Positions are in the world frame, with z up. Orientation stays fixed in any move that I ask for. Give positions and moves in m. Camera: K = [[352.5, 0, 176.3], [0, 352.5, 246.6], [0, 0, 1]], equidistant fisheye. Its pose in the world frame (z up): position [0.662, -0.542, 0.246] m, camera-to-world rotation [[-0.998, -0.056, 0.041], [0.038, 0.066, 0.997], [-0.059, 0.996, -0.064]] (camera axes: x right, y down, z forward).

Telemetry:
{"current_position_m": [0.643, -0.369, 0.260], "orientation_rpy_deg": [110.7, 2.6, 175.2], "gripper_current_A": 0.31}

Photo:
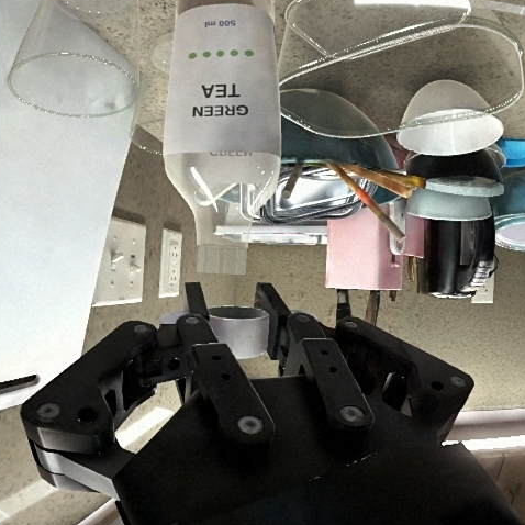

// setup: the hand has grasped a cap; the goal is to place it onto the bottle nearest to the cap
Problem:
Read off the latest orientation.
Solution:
[110.7, 2.6, 175.2]
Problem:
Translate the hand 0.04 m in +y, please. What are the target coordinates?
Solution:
[0.643, -0.329, 0.260]
